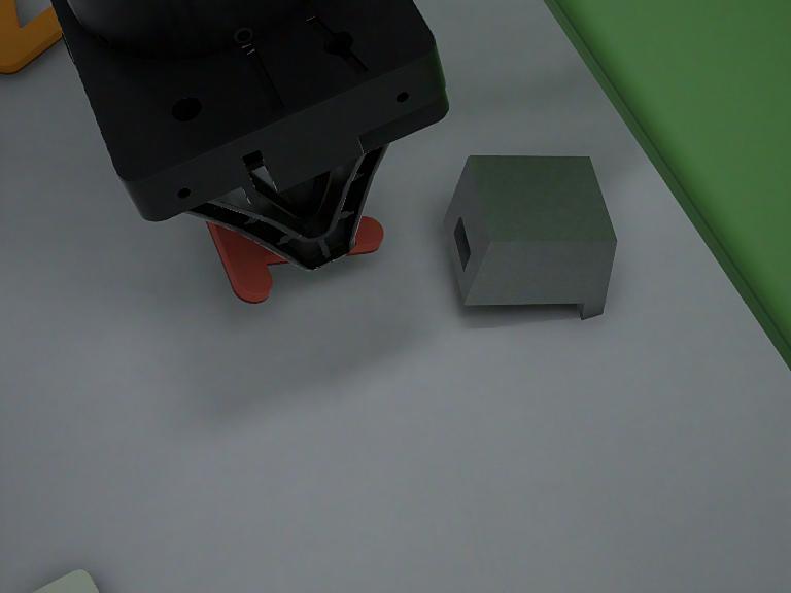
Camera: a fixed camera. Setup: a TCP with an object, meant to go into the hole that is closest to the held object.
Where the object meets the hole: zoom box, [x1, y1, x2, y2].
[300, 120, 490, 310]
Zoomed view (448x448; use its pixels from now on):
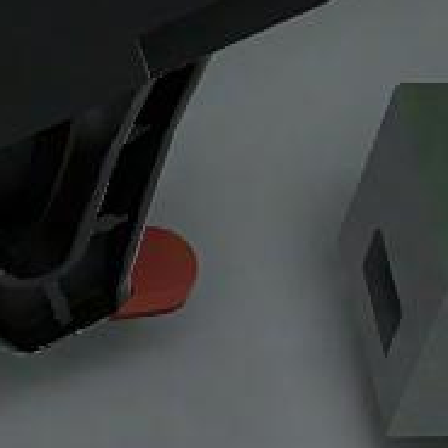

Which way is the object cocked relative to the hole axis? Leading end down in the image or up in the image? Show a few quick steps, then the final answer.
Leading end at (192, 263)
10 mm back along its center line: (109, 274)
If it were straight, that would be at (104, 264)
The difference has a component of 9.7 px down in the image
At about 9.28 px/mm, that's 9.7 / 9.28 = 1.0 mm
Its back end leans asin(1.0 / 10) = 6° that way, so its leading end points up in the image
Answer: Up

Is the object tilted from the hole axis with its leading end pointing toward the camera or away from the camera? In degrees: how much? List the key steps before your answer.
If it were straight, the object would be seen about 74° from end-on
It's seen about 65° from end-on
Its back end leans 74 - 65 = 9° toward the camera, so its leading end points away from the camera
Answer: 9 degrees away

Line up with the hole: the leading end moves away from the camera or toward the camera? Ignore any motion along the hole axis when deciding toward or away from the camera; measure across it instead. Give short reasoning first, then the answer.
Leading end at (192, 263), hole at (382, 290)
Gap along the axis ≈ 19.0 mm
Pushed straight in, it lands at (357, 263)
Its miss has a component of 24.7 px away from the camera
Scale that way ≈ 2.9 px/mm
Offset = 24.7 / 2.9 = 8.5 mm
Answer: Toward
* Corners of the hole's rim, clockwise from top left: (378, 221), (403, 316), (385, 358), (361, 265)
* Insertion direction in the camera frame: [0.96, -0.02, 0.28]
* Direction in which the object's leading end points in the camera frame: [0.90, -0.13, 0.42]
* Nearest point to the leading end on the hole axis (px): (214, 291)
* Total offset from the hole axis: 9.0 mm
